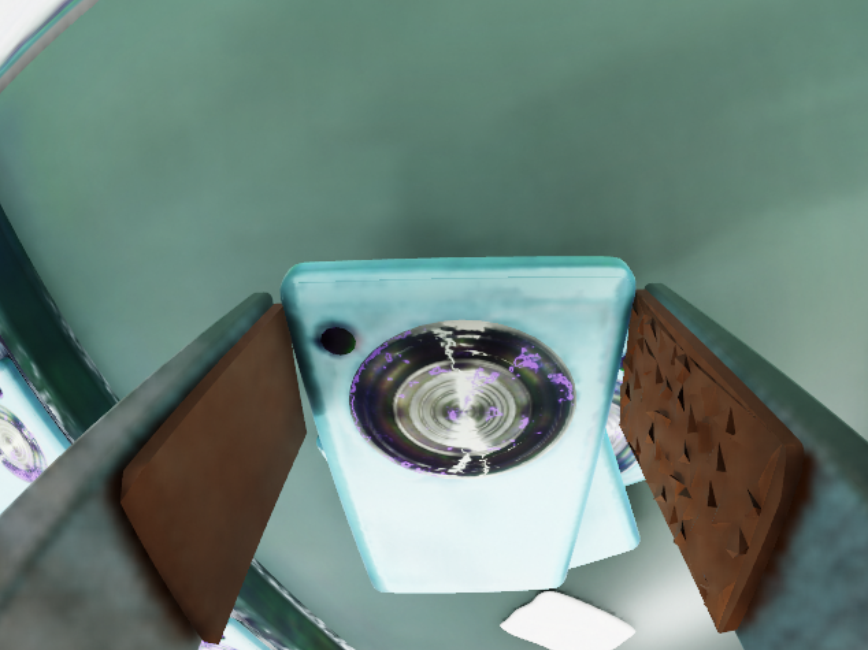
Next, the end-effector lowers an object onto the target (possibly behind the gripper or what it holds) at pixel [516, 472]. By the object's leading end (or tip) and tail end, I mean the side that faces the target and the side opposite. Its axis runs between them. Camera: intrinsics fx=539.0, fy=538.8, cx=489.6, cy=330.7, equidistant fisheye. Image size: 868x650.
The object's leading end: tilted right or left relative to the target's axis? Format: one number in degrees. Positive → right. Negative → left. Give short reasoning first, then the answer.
Leading end at (463, 468)
10 mm back along its center line: (464, 506)
If it were straight, that would be at (462, 500)
The difference has a component of 0.7 px right
At about 4.9 px/mm, that's 0.7 / 4.9 = 0.1 mm
Its tail end leans asin(0.1 / 10) = 1° that way, so its leading end points left
=> -1

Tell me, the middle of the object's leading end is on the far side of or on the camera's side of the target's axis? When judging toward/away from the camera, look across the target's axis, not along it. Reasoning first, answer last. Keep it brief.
Leading end at (463, 468), target at (516, 472)
Gap along the axis ≈ 26.5 mm
Pushed straight on, it lands at (465, 400)
Its miss has a component of 73.6 px towards the camera
Scale that way ≈ 2.89 px/mm
Offset = 73.6 / 2.89 = 25.5 mm
=> Camera's side

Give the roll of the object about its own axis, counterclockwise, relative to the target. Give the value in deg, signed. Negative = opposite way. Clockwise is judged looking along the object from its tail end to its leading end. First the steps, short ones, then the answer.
Across its leading end, its midline runs from (338, 468) to (589, 463)
Matched to the target, that would run from (354, 494) to (587, 434)
So it's rolled about 21° clockwise
=> -21

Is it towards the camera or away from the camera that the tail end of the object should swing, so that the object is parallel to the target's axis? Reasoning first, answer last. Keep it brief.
Leading end at (463, 468)
10 mm back along its center line: (464, 506)
If it were straight, that would be at (462, 500)
The difference has a component of 6.8 px away from the camera
At about 3.43 px/mm, that's 6.8 / 3.43 = 2.0 mm
Its tail end leans asin(2.0 / 10) = 12° that way, so its leading end points towards the camera
=> Towards
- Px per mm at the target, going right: 3.5
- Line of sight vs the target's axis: 42 degrees
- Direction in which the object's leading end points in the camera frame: [-0.05, -0.62, 0.79]
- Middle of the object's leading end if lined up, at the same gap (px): (523, 541)
